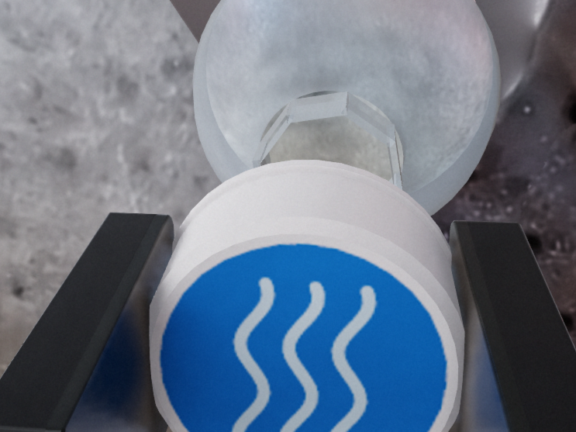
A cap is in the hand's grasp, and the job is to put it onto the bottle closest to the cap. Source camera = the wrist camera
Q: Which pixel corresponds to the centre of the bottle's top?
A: (327, 179)
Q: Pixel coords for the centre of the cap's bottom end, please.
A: (308, 296)
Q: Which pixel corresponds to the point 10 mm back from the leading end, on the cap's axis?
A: (303, 347)
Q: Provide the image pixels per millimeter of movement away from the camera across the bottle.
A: 5.5
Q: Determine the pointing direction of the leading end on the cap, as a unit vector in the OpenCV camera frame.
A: [0.13, -0.33, 0.94]
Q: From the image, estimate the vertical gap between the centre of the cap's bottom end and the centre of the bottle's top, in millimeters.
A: 55.0
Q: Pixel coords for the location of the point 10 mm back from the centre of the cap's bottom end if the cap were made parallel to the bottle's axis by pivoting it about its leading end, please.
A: (301, 344)
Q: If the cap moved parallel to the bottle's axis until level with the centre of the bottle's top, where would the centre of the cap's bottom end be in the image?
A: (331, 141)
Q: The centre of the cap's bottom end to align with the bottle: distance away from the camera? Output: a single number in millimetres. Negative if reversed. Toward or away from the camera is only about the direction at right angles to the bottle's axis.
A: 6.8
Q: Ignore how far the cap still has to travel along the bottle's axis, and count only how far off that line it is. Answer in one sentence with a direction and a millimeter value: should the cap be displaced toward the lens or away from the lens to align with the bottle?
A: It should be displaced 6.8 mm away from the lens.
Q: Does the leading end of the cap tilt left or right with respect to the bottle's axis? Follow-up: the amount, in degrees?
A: 2° left
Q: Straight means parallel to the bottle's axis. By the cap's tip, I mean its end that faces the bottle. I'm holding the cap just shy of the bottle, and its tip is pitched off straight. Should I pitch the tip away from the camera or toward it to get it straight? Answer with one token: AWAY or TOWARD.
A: AWAY
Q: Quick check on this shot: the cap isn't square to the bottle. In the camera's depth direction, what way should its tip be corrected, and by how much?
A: Away from the camera, 2°
